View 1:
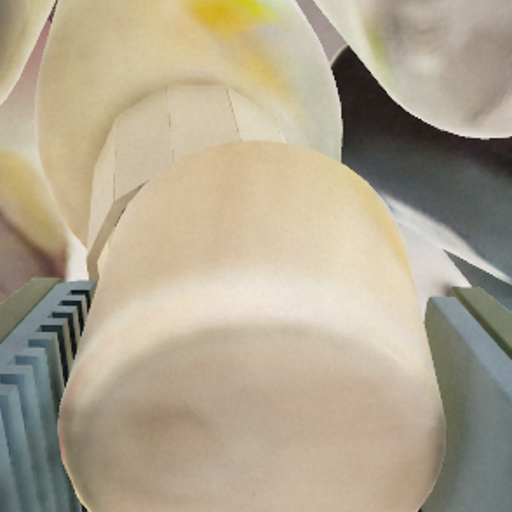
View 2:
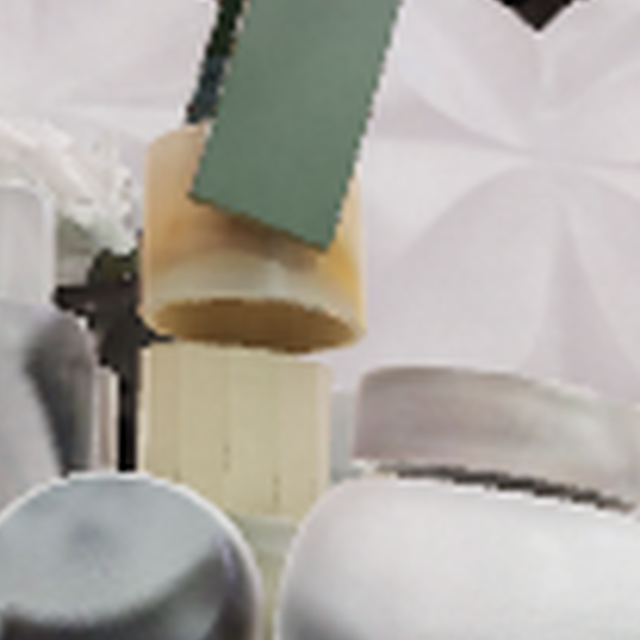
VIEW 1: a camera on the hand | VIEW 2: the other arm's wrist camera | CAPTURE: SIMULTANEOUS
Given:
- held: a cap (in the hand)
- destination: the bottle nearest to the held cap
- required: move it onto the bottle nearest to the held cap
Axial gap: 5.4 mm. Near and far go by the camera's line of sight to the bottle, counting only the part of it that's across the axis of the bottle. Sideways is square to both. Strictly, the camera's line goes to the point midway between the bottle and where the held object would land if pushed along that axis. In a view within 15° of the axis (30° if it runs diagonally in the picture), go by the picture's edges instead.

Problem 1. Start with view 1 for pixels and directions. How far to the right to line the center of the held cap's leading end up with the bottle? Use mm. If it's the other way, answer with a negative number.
-6
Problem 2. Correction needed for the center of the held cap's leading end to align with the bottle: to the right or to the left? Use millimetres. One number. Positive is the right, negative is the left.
-6
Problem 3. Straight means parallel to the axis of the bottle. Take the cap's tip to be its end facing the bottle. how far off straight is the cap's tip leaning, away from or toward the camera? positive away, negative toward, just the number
+2°
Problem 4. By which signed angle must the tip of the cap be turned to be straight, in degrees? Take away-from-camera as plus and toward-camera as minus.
-2°
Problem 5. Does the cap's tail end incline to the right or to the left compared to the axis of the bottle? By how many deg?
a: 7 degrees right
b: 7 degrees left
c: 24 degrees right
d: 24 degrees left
b
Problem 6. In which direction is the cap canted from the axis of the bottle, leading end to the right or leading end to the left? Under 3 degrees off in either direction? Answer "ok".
Right
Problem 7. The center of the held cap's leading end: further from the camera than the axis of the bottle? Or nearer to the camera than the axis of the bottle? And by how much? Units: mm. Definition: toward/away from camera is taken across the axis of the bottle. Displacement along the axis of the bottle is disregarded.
Nearer, 1 mm
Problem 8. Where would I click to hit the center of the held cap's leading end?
(259,295)
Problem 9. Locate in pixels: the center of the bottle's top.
(212,286)
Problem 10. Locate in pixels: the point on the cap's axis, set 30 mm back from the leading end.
(258,456)
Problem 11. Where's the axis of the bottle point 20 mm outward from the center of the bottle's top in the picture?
(226,378)
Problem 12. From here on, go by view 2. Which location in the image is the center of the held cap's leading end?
(253,326)
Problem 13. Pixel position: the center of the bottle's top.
(236,358)
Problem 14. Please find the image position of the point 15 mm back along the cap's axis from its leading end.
(253,246)
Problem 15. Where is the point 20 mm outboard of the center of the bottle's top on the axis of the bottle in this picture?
(238,249)
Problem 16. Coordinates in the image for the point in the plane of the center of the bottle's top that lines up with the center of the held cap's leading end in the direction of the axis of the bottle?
(252,356)
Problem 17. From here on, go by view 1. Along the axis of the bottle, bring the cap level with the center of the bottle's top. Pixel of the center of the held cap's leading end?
(254,274)
